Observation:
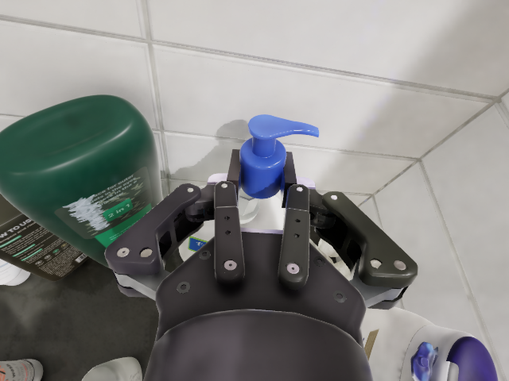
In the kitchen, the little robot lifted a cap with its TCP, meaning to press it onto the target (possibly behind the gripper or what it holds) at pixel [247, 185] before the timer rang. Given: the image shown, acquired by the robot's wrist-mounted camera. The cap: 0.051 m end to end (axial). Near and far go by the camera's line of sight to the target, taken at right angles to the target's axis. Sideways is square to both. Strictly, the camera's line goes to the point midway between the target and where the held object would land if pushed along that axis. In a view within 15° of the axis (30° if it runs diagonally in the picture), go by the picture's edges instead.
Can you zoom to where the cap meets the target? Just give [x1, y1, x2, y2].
[190, 110, 320, 240]
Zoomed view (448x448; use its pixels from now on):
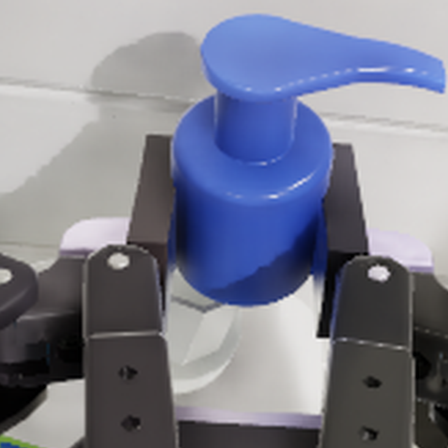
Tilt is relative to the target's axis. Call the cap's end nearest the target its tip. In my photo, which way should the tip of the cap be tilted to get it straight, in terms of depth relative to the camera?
Away from the camera
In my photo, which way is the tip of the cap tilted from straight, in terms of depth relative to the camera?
Toward the camera
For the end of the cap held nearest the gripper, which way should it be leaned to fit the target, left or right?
right
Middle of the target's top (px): [199, 258]
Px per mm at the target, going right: 4.7
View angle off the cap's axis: 40 degrees
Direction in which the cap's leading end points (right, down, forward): [-0.03, 0.62, 0.79]
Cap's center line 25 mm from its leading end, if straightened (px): [274, 182]
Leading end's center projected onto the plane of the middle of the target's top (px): [236, 264]
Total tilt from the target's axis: 14 degrees
